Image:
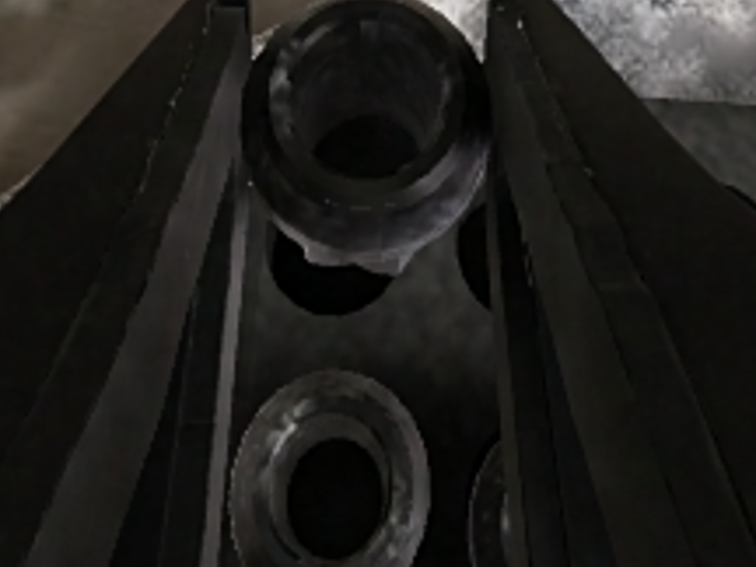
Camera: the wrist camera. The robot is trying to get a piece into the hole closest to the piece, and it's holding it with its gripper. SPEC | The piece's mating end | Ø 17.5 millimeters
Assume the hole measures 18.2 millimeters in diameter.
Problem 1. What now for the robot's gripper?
Shift the piece 4 mm to the left and 4 mm toward the top of the picture. Then slide it straight in.
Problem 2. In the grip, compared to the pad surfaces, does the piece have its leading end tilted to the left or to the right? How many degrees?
0 degrees
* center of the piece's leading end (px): (365, 187)
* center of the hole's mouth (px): (335, 236)
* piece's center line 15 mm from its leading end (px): (366, 142)
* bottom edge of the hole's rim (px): (331, 317)
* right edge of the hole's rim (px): (405, 236)
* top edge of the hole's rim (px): (338, 161)
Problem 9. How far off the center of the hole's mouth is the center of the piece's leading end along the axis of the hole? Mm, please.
Unclear when looking along the axis: about 31 to 48 mm. A look from the side would help.
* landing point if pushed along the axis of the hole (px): (363, 272)
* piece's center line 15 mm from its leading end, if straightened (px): (366, 141)
